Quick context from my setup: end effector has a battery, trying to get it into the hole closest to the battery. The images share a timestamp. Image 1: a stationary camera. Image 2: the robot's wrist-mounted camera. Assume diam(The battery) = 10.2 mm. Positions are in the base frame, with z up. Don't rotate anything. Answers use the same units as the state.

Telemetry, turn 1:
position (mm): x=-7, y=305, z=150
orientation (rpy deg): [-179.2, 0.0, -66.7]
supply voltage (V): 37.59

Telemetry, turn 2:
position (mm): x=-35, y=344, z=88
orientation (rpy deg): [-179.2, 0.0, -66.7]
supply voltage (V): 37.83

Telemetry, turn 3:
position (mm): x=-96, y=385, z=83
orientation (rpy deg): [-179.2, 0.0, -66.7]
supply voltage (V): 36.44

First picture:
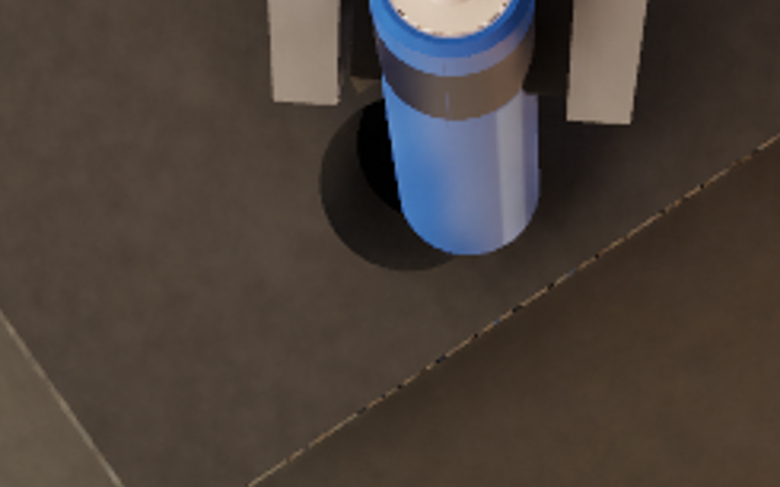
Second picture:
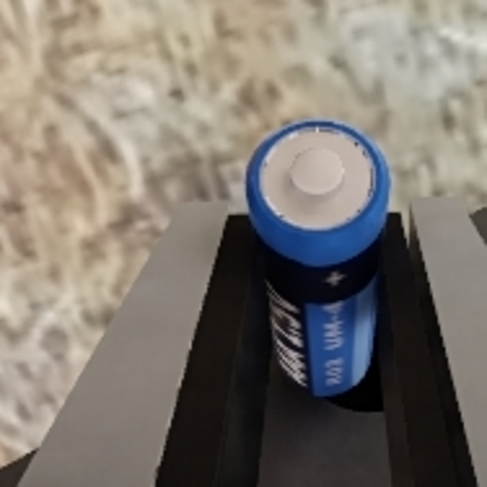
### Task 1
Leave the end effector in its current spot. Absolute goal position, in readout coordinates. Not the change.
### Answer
x=-96, y=385, z=83
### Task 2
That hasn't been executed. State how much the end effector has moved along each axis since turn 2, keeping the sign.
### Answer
x=-61, y=41, z=-5
